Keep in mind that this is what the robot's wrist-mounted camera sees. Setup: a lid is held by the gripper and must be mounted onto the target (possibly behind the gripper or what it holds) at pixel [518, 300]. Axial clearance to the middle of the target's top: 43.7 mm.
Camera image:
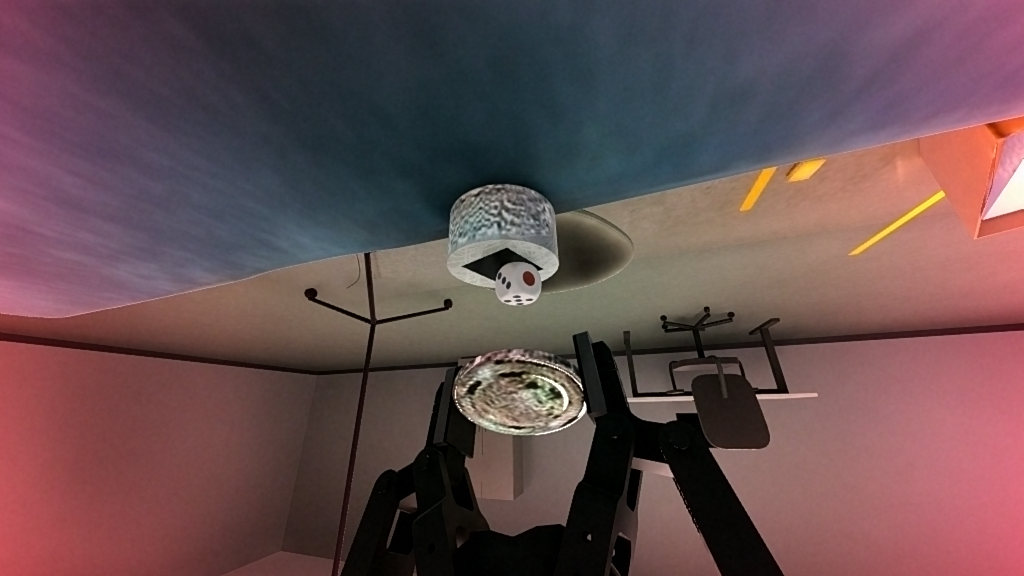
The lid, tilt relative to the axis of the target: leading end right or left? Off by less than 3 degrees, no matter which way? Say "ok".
ok

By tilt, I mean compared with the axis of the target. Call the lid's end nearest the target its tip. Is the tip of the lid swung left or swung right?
It's swung right.

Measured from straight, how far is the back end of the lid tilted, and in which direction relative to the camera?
31°, toward the camera

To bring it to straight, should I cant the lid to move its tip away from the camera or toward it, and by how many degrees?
Tip toward the camera, 31°

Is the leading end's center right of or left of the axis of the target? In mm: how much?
0 mm

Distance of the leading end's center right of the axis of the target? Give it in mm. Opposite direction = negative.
0
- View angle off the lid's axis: 57 degrees
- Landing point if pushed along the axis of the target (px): (518, 300)
